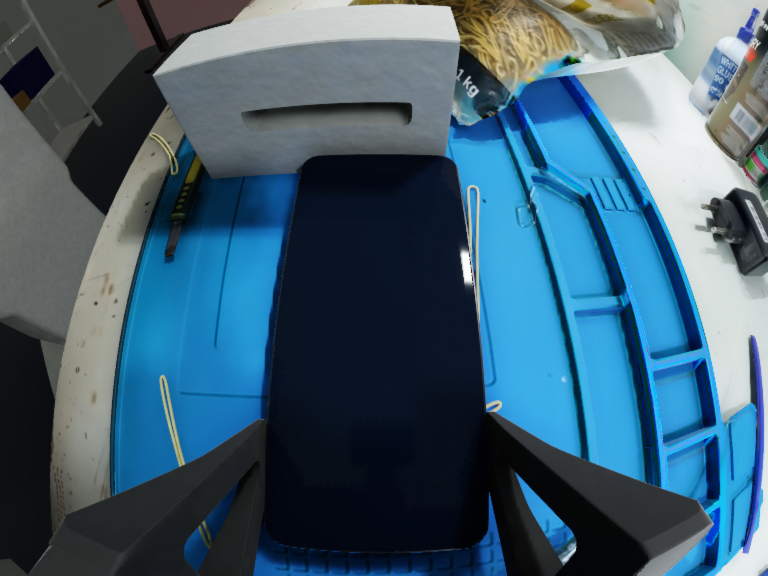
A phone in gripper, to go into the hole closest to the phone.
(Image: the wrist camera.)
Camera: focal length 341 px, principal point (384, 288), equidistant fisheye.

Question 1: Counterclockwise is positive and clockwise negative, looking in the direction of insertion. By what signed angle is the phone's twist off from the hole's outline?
-2°

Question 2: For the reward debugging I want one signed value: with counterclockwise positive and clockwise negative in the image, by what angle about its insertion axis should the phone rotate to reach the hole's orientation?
2°

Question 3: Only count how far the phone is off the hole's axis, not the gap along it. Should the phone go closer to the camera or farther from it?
Closer

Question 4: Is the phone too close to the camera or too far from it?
Too far

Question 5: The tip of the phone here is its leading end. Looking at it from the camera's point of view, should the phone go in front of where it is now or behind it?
front

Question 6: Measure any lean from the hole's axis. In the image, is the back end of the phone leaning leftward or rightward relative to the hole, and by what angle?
Rightward, 3°

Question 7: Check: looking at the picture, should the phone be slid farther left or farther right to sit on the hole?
Farther left

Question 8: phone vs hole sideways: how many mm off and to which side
30 mm, right

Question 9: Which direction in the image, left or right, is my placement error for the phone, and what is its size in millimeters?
Right, 30 mm
